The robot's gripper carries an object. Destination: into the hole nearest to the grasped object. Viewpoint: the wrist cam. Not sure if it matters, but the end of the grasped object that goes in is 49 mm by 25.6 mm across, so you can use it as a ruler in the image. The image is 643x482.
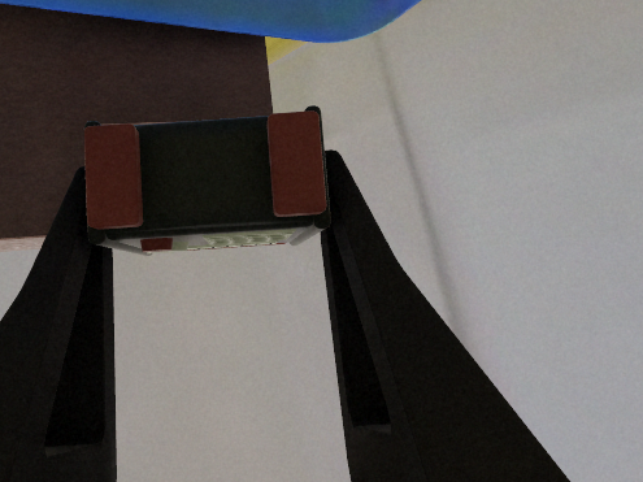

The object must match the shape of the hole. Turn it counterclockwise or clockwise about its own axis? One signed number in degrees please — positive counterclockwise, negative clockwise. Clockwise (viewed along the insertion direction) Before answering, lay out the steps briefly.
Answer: Across its leading end, its midline runs from [143, 216] to [295, 205]
Matched to the hole, that would run from [143, 218] to [295, 203]
So it's rolled about 1° clockwise
Final answer: +1

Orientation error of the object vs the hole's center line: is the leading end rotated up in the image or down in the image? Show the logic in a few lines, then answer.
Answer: Leading end at [219, 210]
50 mm back along its center line: [208, 181]
If it were straight, that would be at [250, 173]
The difference has a component of 8.4 px down in the image
At about 4.44 px/mm, that's 8.4 / 4.44 = 1.9 mm
Its rear end leans asin(1.9 / 50) = 2° that way, so its leading end points up in the image
Final answer: Up

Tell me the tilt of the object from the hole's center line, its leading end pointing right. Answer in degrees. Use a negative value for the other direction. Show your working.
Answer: Leading end at [219, 210]
50 mm back along its center line: [208, 181]
If it were straight, that would be at [250, 173]
The difference has a component of 41.0 px left
At about 4.5 px/mm, that's 41.0 / 4.5 = 9.1 mm
Its rear end leans asin(9.1 / 50) = 10° that way, so its leading end points right
Final answer: +10

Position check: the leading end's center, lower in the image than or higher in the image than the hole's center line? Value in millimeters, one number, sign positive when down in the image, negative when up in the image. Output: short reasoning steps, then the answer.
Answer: Leading end at [219, 210], hole at [165, 160]
Gap along the axis ≈ 20.2 mm
Pushed straight in, it lands at [211, 220]
Its miss has a component of 58.2 px down in the image
Scale that way ≈ 2.75 px/mm
Offset = 58.2 / 2.75 = 21.2 mm
Final answer: +21.2
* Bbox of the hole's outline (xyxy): [87, 119, 240, 204]
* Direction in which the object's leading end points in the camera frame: [0.01, 0.11, 0.99]
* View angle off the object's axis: 8 degrees
